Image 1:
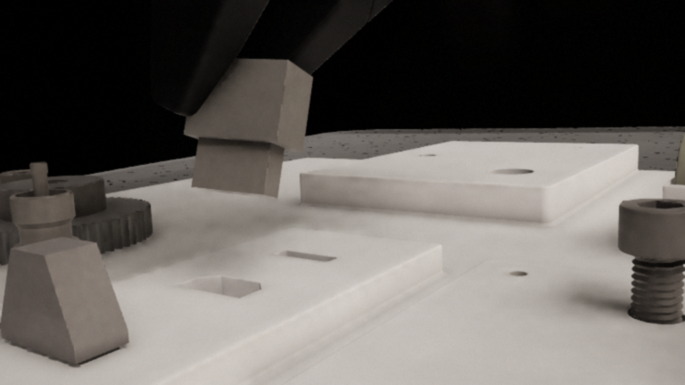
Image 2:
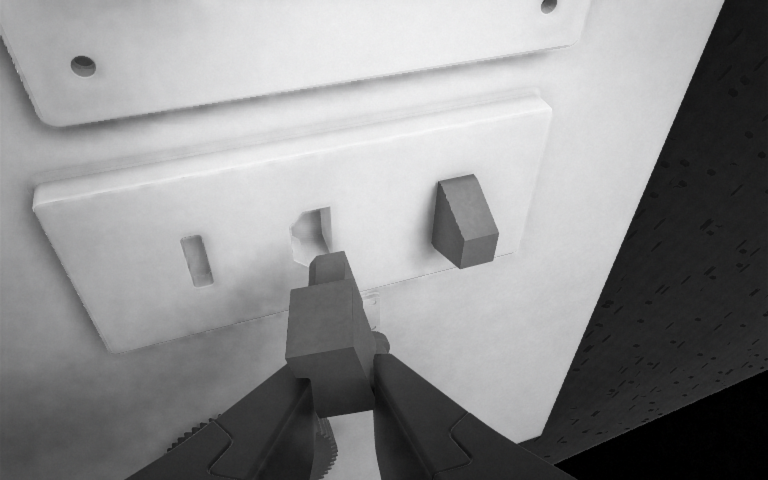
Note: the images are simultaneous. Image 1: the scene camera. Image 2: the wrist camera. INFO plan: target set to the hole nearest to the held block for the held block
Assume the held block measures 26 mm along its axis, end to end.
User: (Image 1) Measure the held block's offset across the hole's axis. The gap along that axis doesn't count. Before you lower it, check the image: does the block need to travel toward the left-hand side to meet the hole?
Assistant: Yes
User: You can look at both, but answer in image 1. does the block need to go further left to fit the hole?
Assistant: yes
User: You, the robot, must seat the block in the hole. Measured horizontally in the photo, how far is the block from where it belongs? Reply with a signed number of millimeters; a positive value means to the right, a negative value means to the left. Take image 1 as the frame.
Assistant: +4.3 mm
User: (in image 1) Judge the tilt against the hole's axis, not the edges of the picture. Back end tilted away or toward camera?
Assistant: away
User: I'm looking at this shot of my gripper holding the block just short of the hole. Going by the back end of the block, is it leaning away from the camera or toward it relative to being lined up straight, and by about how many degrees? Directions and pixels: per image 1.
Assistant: Away from the camera, 11°
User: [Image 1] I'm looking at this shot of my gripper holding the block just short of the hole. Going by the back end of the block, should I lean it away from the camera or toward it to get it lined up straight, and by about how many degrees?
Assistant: Toward the camera, 11°
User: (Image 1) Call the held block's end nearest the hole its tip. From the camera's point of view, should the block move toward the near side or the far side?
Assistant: Toward the far side.
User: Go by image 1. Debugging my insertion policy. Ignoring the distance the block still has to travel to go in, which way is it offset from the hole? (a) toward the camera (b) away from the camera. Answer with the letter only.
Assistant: a
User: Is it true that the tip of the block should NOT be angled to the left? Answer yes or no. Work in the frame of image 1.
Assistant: yes
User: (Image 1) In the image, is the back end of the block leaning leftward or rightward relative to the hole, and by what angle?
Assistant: Rightward, 12°
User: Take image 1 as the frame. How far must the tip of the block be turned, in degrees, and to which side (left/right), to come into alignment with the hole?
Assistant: 12 degrees, right
